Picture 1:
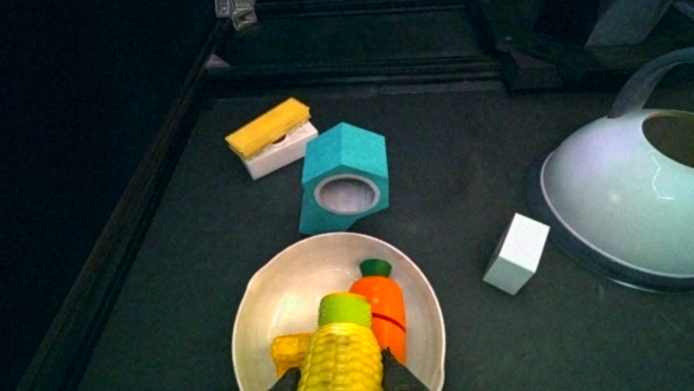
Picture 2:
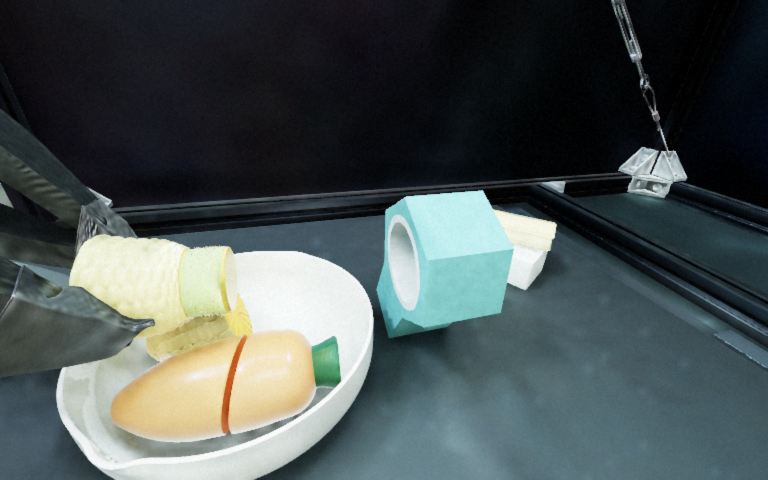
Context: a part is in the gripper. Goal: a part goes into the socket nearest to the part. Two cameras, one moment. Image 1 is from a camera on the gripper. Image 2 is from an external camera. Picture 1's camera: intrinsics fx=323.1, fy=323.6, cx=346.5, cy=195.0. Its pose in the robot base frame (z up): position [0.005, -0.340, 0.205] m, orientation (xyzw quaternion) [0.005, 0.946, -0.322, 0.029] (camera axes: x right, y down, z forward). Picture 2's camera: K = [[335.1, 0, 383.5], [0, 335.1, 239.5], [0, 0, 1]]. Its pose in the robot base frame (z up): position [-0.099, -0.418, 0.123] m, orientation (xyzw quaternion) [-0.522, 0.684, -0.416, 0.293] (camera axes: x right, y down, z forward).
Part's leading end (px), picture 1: (345, 302)
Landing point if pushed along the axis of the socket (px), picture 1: (346, 193)
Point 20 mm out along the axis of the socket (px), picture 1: (346, 222)
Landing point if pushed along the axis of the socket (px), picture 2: (401, 257)
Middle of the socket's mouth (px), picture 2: (401, 262)
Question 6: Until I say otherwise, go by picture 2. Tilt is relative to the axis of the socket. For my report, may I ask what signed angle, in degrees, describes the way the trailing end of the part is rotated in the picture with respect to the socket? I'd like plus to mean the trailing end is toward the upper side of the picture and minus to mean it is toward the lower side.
+2.0°
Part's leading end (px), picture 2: (232, 279)
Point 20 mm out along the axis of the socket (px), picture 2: (356, 268)
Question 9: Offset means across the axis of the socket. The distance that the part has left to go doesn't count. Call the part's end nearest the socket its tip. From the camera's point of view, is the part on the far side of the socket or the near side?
The near side
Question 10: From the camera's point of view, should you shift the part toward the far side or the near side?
The far side
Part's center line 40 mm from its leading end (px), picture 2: (106, 291)
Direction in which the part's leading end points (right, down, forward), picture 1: [0.03, -0.78, 0.63]
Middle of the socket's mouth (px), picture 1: (347, 195)
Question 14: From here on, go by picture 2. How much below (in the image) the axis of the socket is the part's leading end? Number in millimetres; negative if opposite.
-2
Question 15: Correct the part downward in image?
Yes
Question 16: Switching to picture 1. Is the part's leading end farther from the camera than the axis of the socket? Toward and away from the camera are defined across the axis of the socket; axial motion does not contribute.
No
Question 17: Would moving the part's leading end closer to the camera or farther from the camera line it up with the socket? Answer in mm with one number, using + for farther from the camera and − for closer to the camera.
2
